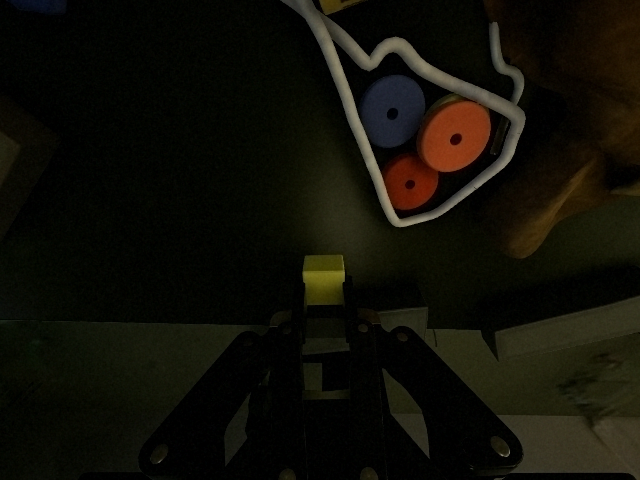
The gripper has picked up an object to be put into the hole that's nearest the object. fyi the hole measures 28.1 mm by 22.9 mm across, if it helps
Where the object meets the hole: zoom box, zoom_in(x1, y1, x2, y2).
zoom_in(270, 250, 380, 360)
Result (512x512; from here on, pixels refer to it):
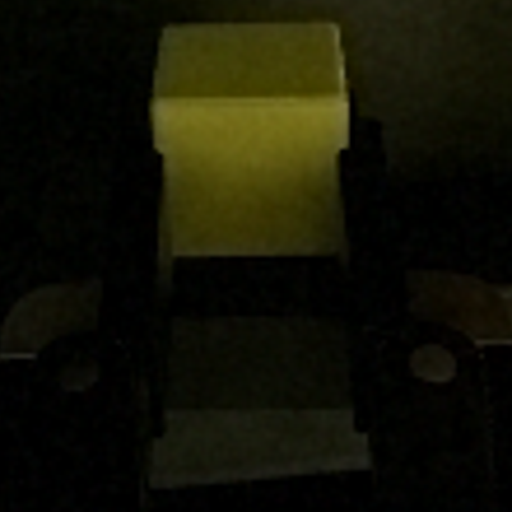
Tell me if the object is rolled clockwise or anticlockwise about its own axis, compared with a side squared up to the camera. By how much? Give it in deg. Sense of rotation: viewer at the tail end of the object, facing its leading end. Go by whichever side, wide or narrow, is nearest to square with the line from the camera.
clockwise, 2°
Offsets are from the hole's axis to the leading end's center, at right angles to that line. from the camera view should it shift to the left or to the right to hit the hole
to the left
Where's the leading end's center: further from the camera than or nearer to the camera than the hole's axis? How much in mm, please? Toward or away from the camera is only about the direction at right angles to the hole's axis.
nearer, 8 mm
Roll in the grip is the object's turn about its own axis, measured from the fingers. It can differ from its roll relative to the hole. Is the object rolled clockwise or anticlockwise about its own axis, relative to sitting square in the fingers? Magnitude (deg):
clockwise, 1°
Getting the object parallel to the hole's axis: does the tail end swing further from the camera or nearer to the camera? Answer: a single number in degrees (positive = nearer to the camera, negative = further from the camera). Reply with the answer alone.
6
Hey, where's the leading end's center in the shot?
[255, 211]
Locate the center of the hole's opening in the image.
[239, 206]
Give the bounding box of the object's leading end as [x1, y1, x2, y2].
[163, 165, 347, 261]
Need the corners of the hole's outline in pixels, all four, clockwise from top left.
[159, 160], [321, 156], [329, 257], [149, 260]
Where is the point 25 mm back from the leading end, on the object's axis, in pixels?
[249, 75]
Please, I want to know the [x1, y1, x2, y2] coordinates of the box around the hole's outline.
[149, 156, 329, 260]
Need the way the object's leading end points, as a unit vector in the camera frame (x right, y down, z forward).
[0.04, 0.89, 0.44]
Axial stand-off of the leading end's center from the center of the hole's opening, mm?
7 mm
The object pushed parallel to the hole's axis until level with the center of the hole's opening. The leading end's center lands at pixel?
[256, 241]
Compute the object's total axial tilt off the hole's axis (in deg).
6°
